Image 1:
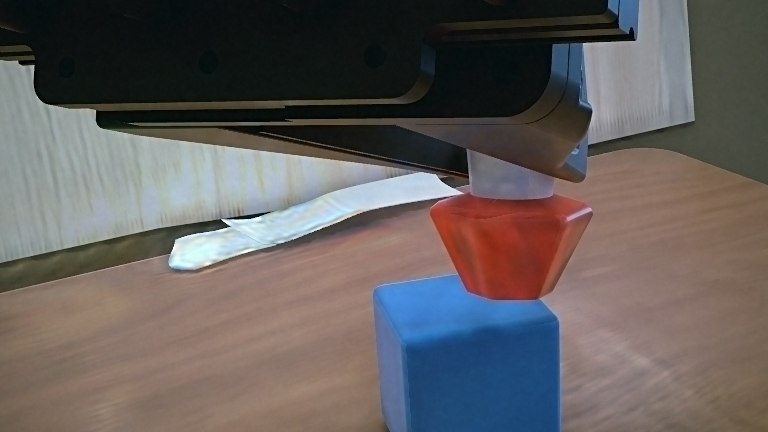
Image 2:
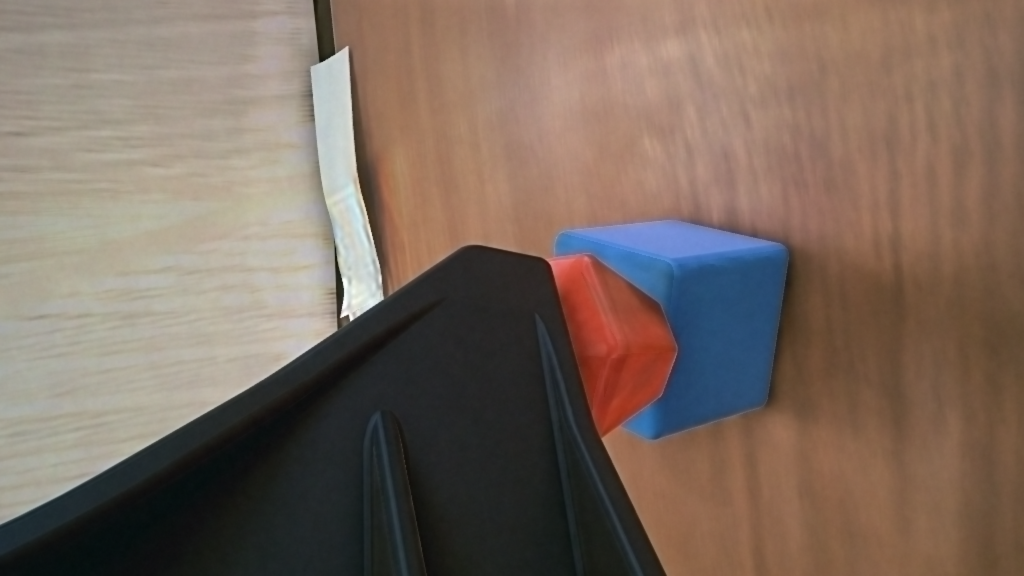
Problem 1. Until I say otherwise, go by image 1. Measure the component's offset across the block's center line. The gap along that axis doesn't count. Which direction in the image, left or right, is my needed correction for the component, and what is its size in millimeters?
Left, 8.9 mm
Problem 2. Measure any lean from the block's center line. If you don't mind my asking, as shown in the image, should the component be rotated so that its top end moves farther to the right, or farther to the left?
Its top end should move 3° farther to the left.
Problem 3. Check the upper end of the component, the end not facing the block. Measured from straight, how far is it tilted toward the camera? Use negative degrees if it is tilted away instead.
-12°
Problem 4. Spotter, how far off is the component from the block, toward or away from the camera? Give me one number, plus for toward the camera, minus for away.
+16.3 mm
